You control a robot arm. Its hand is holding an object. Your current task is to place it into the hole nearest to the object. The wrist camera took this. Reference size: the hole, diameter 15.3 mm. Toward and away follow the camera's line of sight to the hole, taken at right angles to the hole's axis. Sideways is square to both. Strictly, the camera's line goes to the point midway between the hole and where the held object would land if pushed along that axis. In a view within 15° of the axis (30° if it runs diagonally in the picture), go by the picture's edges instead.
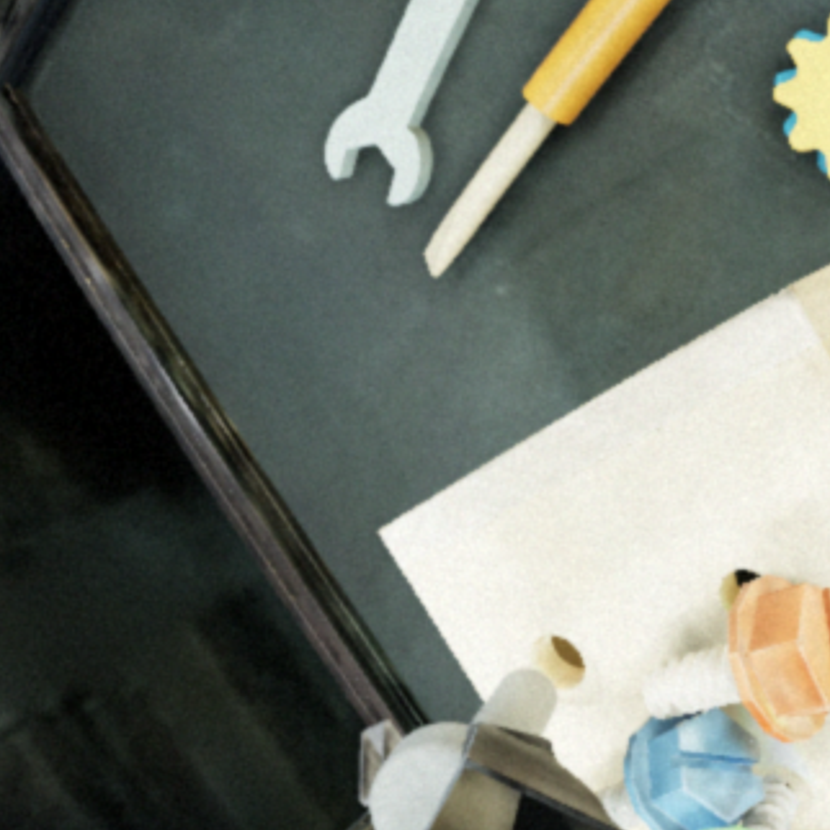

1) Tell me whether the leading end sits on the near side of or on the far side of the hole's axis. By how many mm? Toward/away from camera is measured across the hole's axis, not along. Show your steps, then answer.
Leading end at [528, 695], hole at [557, 662]
Gap along the axis ≈ 20.2 mm
Pushed straight in, it lands at [567, 655]
Its miss has a component of 12.8 px to the near side
Scale that way ≈ 3.1 px/mm
Offset = 12.8 / 3.1 = 4.1 mm
Final answer: 4.1 mm to the near side

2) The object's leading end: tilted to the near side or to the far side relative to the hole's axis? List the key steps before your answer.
If it were straight, the object would be seen about 43° from end-on
It's seen about 31° from end-on
Its rear end leans 43 - 31 = 12° to the near side, so its leading end points to the far side
Final answer: far side

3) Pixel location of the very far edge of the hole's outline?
[540, 679]

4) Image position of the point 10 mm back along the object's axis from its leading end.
[516, 714]

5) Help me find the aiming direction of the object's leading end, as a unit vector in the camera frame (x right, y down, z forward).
[0.33, -0.38, 0.86]

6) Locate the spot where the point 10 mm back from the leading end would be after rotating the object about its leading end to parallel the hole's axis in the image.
[507, 716]
